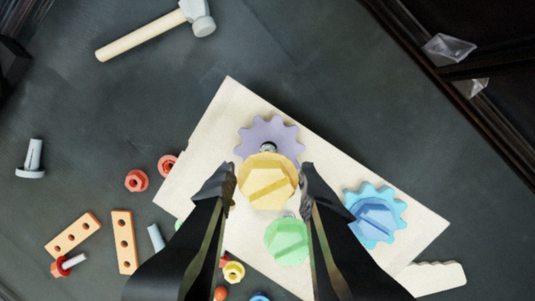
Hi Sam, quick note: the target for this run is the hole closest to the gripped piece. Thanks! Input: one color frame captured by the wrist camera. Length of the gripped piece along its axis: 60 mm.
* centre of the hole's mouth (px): [268, 150]
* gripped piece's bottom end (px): [268, 150]
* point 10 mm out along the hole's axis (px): [268, 152]
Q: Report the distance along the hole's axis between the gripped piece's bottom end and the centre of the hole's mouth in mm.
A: Can't tell exactly when looking along the axis: probably 0 to 16 mm. A side view would help.
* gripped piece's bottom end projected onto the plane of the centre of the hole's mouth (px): [268, 150]
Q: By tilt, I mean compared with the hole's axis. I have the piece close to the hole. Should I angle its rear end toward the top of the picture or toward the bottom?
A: Top
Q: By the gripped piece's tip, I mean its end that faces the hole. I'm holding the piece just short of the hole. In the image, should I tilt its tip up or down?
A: Down
